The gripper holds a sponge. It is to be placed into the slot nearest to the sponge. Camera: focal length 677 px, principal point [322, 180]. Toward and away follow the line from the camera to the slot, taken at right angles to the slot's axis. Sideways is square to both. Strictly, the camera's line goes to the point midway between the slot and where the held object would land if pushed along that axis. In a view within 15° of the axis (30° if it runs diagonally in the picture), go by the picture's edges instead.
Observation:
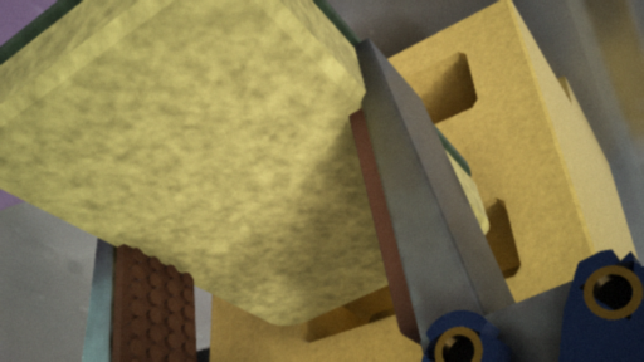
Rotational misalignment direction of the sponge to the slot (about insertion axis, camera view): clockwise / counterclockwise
counterclockwise
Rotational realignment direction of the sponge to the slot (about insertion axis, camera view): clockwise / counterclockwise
clockwise
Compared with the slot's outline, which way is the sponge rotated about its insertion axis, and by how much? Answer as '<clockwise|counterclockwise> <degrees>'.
counterclockwise 5
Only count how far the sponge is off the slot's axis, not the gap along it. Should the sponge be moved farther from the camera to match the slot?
No
